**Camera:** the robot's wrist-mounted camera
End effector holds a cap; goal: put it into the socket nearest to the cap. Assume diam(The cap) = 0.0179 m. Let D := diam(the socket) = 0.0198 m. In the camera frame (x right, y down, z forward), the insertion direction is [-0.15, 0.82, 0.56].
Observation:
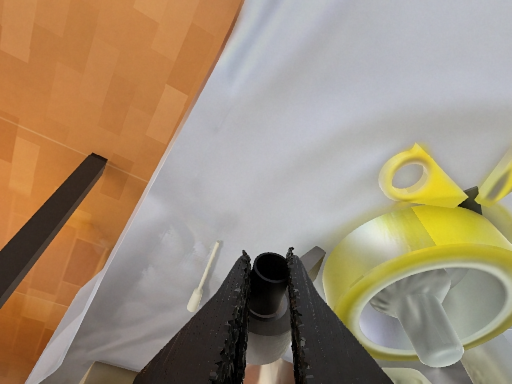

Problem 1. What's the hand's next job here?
Move the cap 0.8 mm right and 1.8 mm to the far side. Then guide it straight in.
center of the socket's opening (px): (264, 300)
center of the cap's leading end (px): (262, 300)
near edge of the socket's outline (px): (260, 316)
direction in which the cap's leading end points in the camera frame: [-0.18, 0.81, 0.56]
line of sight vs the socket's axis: 37 degrees
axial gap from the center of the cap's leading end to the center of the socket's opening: 1.8 mm
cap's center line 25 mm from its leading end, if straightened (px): (271, 266)
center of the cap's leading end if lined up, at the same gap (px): (264, 298)
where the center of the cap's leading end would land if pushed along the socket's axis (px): (262, 302)
